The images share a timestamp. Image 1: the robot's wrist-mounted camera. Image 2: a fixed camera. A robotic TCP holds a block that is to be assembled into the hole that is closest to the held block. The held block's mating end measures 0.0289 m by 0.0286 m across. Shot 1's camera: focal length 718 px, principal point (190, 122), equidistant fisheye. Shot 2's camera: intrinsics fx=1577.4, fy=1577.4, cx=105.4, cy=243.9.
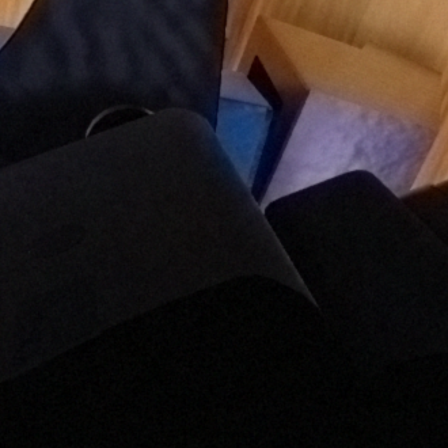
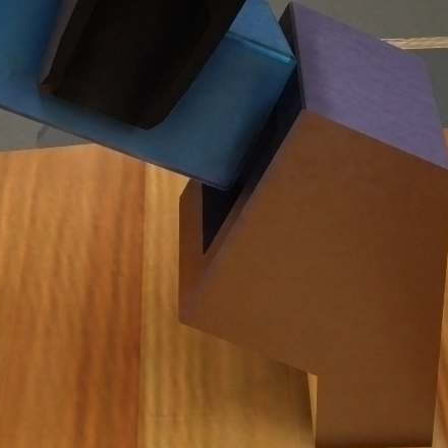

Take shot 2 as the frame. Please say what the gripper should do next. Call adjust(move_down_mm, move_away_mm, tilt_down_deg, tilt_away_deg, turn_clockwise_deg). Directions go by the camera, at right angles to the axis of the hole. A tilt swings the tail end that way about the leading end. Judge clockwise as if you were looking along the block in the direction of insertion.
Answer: adjust(10.7, 4.2, -2, 5, 7)
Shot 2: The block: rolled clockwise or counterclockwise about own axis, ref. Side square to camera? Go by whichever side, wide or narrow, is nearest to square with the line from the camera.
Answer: clockwise
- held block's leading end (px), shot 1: (242, 154)
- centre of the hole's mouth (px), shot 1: (243, 137)
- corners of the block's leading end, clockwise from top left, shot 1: (245, 72), (277, 109), (238, 246), (214, 189)
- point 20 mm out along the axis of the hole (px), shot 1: (159, 113)
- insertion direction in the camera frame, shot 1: [0.94, 0.27, 0.22]
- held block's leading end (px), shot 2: (252, 97)
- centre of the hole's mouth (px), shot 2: (237, 152)
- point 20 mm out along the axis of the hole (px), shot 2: (142, 113)
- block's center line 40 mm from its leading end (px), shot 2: (57, 21)
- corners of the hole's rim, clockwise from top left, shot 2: (271, 50), (278, 128), (203, 257), (201, 173)
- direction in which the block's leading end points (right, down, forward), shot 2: [0.91, 0.32, 0.27]
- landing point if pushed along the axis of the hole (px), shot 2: (265, 102)
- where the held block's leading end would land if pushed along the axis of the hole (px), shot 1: (254, 157)
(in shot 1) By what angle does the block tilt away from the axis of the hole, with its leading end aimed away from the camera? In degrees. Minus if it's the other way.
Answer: -1.4
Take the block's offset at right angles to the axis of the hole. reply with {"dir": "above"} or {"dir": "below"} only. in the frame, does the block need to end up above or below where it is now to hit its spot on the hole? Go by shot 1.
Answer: {"dir": "above"}
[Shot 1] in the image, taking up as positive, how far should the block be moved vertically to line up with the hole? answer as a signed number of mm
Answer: +3.5 mm
